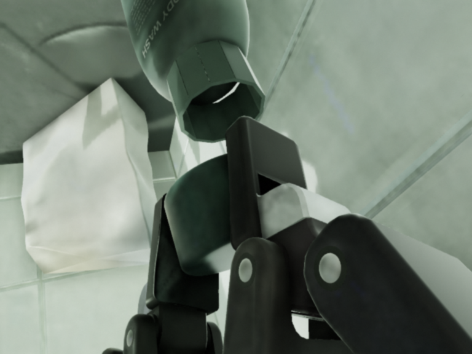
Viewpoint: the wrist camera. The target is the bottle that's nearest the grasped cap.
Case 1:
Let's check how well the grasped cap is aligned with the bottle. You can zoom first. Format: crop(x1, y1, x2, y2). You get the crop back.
crop(30, 10, 300, 280)
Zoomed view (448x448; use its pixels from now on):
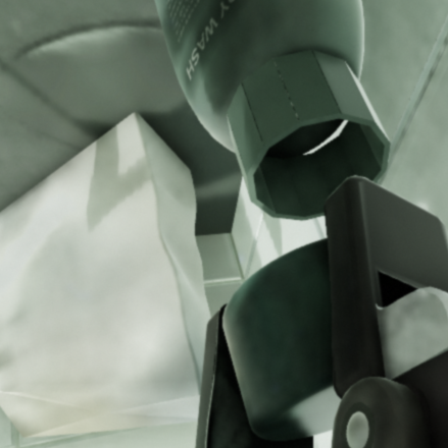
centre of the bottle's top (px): (320,172)
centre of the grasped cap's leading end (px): (315,284)
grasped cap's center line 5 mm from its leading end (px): (323,307)
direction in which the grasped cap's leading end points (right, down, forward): [-0.33, -0.86, 0.40]
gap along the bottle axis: 29 mm
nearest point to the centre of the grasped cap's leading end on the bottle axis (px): (363,278)
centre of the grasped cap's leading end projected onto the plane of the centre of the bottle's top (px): (275,174)

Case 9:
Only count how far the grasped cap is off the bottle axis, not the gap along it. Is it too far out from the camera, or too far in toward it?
Too far in toward the camera, 5 mm.

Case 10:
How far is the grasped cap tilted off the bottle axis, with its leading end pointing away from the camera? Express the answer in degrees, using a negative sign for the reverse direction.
-6
